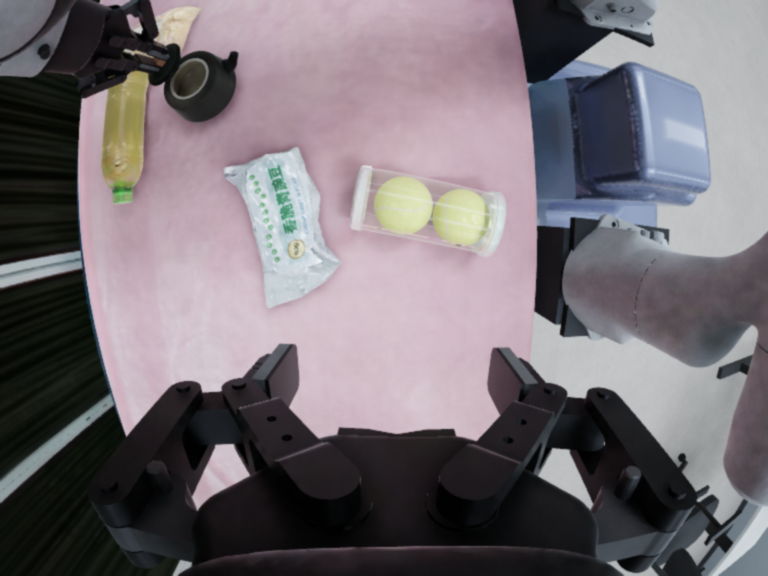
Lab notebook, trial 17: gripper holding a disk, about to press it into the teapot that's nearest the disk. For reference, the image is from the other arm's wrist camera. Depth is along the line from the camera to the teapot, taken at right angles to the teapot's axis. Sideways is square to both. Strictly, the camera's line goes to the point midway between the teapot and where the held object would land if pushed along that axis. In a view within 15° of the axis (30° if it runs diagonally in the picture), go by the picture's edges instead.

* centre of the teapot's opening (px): (188, 78)
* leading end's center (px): (170, 67)
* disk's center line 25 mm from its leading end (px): (156, 60)
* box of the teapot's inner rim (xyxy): [172, 60, 205, 96]
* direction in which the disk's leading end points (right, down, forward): [0.24, -0.12, 0.96]
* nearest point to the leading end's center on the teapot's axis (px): (185, 76)
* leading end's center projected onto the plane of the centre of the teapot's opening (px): (172, 69)
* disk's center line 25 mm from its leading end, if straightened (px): (159, 60)
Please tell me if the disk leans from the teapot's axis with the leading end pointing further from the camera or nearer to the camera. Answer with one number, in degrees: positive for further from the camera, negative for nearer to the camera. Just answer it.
-14
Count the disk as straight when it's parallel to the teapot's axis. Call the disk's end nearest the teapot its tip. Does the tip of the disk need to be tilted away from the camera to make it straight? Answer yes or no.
yes
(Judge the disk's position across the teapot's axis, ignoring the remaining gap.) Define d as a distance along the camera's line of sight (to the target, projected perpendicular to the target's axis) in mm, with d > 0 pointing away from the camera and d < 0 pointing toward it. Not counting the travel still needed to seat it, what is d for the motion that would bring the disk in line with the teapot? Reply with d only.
-34
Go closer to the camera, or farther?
Closer.
